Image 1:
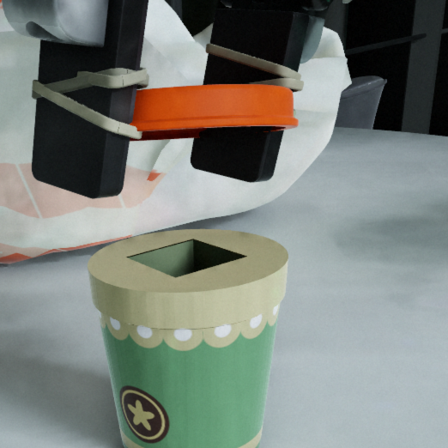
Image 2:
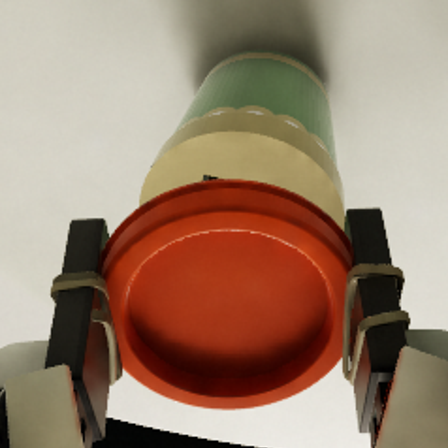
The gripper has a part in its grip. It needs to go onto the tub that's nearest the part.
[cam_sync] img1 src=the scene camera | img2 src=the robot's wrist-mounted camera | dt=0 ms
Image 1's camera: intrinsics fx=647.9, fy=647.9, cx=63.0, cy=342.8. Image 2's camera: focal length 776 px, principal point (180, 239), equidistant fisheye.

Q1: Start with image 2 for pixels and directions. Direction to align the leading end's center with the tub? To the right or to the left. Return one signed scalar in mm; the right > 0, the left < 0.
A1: -0.8
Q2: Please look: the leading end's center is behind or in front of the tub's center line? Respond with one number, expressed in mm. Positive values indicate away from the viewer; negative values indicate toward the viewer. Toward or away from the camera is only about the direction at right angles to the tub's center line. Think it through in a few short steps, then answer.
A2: Image 2: leading end at (228, 295), tub at (240, 220)
Image 1: leading end at (175, 134), tub at (185, 256)
Let g be the gap along the axis, d the offset away from image 2's camera, and s the offset to the right in image 2
s ≈ 0.8 mm
In image 2 it looks 14.7 mm out along the axis: 0.62 g + 0.78 d = 14.7
In image 1 it looks 27.1 mm out along the axis: 0.95 g - 0.25 d + 0.19 s = 27.1
Solving: g = 27.6 mm, d = -3.1 mm
=> -3.1
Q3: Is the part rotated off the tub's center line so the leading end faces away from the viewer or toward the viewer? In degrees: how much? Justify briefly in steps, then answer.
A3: Leading end at (228, 295)
10 mm back along its center line: (228, 329)
If it were straight, that would be at (220, 332)
The difference has a component of 4.7 px toward the viewer
At about 3.73 px/mm, that's 4.7 / 3.73 = 1.3 mm
Its tail end leans asin(1.3 / 10) = 7° that way, so its leading end points away from the viewer
=> Away, 7 degrees
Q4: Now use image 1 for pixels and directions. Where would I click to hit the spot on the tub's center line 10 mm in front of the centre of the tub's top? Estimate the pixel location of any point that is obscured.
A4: (183, 215)
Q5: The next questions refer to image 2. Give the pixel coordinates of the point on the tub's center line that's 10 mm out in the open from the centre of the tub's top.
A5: (234, 249)
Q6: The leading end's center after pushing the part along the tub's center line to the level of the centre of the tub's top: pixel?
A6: (246, 210)
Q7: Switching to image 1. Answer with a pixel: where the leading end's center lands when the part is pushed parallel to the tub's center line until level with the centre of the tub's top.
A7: (178, 253)
